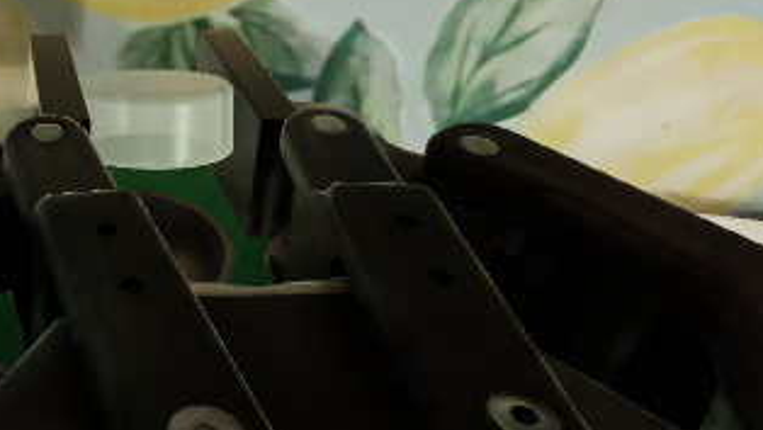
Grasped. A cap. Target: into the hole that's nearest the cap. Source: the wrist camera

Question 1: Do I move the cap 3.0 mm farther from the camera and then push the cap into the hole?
No. Swing the cap's back end 4 deg right and 20 deg closer to the camera, pivoting on its leading end. Then make that move, and guide it straight in.
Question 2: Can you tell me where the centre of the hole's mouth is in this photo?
(141,244)
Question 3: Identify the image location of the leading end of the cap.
(150,149)
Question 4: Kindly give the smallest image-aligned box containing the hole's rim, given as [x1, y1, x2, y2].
[59, 194, 225, 303]
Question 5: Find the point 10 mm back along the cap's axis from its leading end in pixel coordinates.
(150,92)
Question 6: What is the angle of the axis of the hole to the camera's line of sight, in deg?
50
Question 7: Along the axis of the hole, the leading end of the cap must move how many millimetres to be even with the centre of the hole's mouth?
23.3 mm
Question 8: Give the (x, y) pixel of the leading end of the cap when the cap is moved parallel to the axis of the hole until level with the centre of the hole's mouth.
(143,255)
